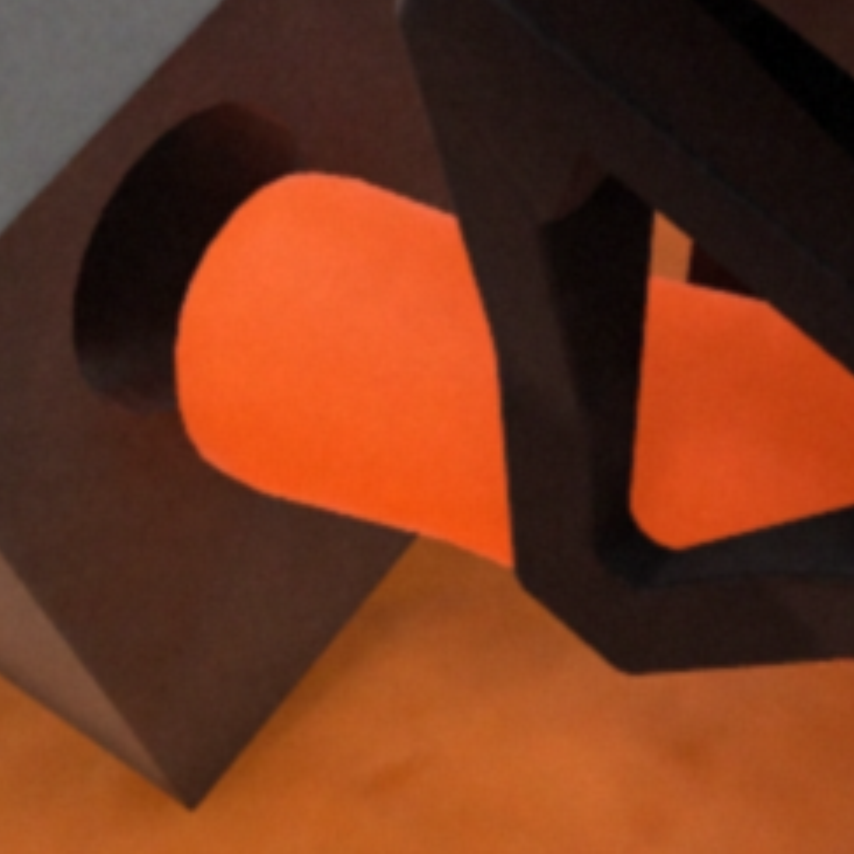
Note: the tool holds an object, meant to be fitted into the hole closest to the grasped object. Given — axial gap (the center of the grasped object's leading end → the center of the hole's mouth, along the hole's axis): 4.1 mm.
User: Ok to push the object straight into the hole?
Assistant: No. Tilt the object's back end 8.4° down in the image and 3.0° farther from the camera, pivoting on its leading end. Shift the object 2.1 mm up in the image and 10.2 mm closer to the camera. Then slide it straight in.
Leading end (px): [264, 321]
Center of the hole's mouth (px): [196, 262]
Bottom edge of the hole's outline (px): [117, 412]
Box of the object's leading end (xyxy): [165, 176, 353, 462]
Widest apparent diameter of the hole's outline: 340 px
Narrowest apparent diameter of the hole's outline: 201 px
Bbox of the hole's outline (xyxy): [71, 101, 309, 416]
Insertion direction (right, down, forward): [-0.75, -0.43, 0.50]
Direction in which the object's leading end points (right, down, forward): [-0.79, -0.28, 0.55]
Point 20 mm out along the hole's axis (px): [342, 340]
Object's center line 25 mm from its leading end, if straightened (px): [447, 420]
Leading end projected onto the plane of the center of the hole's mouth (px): [236, 306]
